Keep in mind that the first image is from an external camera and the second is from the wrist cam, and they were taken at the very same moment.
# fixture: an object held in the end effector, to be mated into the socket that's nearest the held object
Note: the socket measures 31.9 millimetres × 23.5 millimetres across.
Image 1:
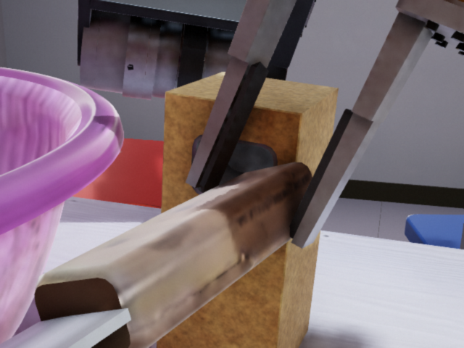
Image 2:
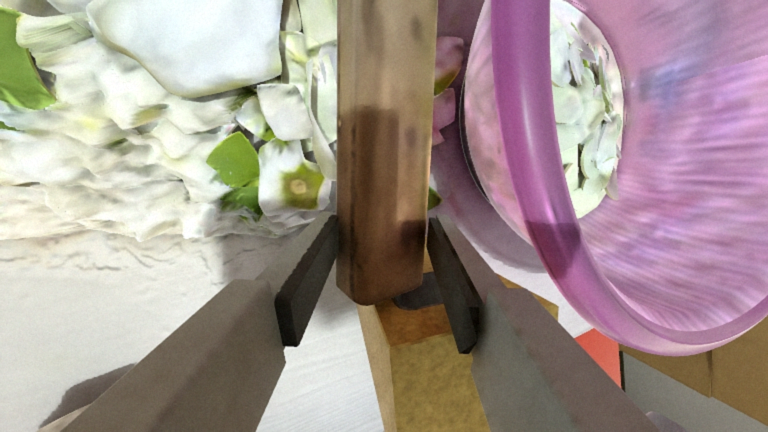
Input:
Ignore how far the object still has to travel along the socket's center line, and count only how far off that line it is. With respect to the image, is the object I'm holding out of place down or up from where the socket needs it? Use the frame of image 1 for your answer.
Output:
down
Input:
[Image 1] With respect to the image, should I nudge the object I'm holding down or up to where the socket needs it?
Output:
up
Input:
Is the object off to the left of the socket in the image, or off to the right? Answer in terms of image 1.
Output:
It's off to the right.
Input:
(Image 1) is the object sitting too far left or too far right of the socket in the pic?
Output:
too far right
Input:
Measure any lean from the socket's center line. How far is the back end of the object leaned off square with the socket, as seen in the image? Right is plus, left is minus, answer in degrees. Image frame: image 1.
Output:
-6°
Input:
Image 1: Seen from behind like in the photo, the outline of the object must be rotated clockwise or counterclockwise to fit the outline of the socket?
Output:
clockwise
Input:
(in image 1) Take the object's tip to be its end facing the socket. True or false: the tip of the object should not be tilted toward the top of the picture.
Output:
False
